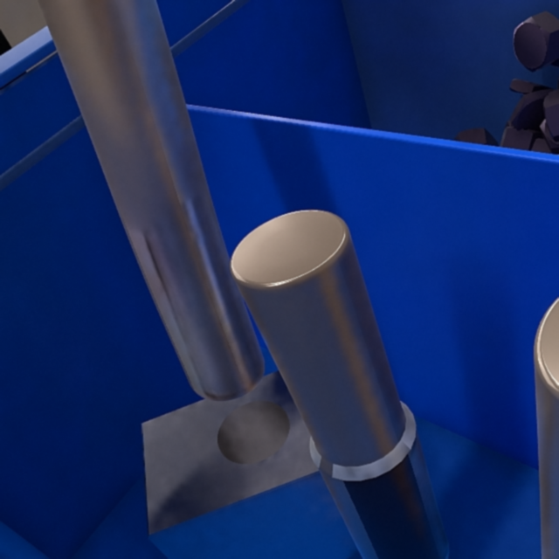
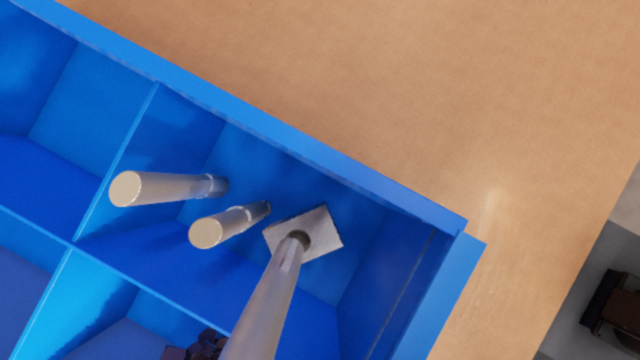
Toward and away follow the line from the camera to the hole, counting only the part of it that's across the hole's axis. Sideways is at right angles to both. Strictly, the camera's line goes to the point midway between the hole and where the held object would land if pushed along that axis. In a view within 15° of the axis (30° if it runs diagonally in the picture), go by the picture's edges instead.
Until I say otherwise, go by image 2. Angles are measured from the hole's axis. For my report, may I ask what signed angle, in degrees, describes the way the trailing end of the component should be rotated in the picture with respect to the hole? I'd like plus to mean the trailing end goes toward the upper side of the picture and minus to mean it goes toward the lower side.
+11°
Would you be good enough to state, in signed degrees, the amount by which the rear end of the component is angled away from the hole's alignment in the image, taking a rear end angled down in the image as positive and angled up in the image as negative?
+11°
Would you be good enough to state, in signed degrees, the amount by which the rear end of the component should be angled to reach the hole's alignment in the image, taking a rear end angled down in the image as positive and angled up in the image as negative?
-11°
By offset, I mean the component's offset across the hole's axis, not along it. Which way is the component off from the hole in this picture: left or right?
left
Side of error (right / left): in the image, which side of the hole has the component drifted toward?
Left
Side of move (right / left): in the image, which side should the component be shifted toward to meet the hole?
Right
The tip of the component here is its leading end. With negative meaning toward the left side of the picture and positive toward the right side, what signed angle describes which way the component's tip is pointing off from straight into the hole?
+3°
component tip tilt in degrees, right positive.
3
